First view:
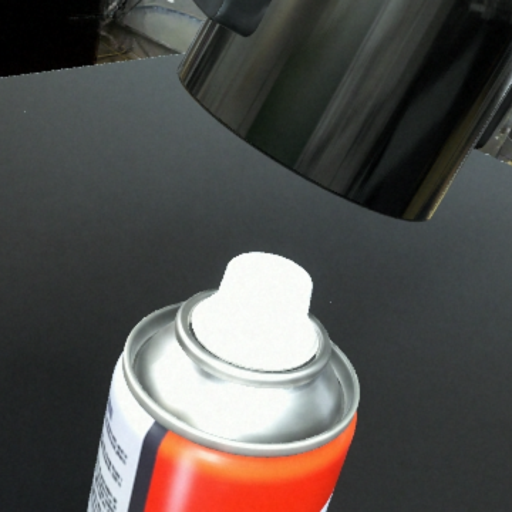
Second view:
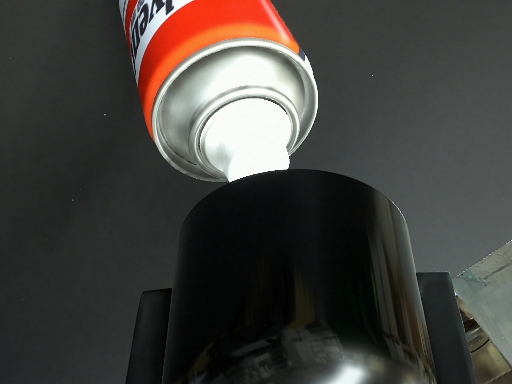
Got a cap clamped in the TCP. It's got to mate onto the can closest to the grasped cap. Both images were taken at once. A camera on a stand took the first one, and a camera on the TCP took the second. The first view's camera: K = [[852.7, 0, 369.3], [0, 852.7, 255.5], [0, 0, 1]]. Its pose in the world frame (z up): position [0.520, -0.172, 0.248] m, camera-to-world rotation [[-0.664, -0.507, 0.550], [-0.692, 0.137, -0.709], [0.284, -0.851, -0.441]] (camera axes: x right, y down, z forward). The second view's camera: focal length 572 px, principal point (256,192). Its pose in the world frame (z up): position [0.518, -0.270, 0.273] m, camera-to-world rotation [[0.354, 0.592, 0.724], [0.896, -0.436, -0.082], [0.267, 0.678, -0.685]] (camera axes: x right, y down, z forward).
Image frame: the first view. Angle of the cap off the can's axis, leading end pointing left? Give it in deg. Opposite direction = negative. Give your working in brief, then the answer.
Leading end at (308,141)
20 mm back along its center line: (364,45)
If it were straight, that would be at (338,36)
The difference has a component of 27.9 px right
At about 5.71 px/mm, that's 27.9 / 5.71 = 4.9 mm
Its rear end leans asin(4.9 / 20) = 14° that way, so its leading end points left
Answer: 14

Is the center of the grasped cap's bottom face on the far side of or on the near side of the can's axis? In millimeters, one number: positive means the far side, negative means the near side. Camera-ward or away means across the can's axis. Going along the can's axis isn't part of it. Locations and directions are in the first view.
0.0

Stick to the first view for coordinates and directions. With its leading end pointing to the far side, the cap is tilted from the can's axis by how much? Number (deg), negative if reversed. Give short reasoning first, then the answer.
If it were straight, the cap would be seen about 70° from end-on
It's seen about 78° from end-on
Its rear end leans 78 - 70 = 8° to the far side, so its leading end points to the near side
Answer: -8
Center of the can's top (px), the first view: (271,272)
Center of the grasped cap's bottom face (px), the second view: (292,251)
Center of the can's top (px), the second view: (259,170)
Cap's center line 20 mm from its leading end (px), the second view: (295,327)
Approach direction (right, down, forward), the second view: [-0.27, -0.68, 0.69]
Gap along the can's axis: 28.9 mm
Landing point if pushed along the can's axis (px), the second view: (258,170)
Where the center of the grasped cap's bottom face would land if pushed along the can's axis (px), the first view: (272,273)
